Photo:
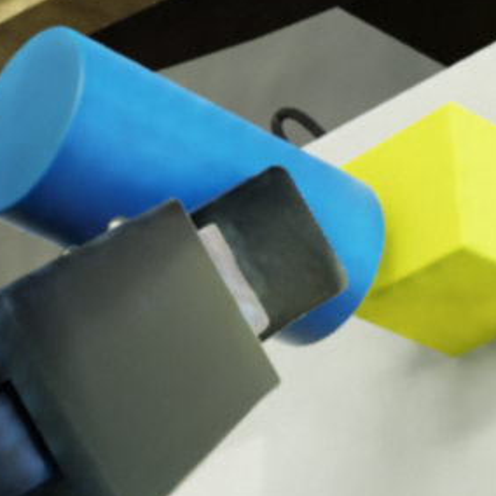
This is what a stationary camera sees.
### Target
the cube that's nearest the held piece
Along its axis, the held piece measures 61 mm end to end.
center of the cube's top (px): (393, 205)
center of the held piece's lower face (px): (321, 262)
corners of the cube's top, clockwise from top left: (330, 168), (451, 96), (464, 246), (336, 312)
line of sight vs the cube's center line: 51.2°
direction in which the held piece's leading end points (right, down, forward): [0.76, 0.34, 0.56]
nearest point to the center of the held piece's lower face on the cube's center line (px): (381, 199)
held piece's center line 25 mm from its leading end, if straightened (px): (207, 211)
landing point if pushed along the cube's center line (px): (334, 268)
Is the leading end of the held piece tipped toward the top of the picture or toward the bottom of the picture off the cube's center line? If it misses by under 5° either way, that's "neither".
neither
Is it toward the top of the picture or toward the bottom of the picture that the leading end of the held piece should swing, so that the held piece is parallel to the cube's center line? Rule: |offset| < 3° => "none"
none
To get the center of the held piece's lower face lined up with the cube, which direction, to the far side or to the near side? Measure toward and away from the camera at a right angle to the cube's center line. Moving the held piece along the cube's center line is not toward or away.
near side
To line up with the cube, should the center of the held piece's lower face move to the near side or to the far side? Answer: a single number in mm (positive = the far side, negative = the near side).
-7.0
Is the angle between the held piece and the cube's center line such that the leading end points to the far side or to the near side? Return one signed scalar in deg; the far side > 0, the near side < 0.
-0.9
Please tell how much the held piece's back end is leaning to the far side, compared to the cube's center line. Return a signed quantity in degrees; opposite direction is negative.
0.9
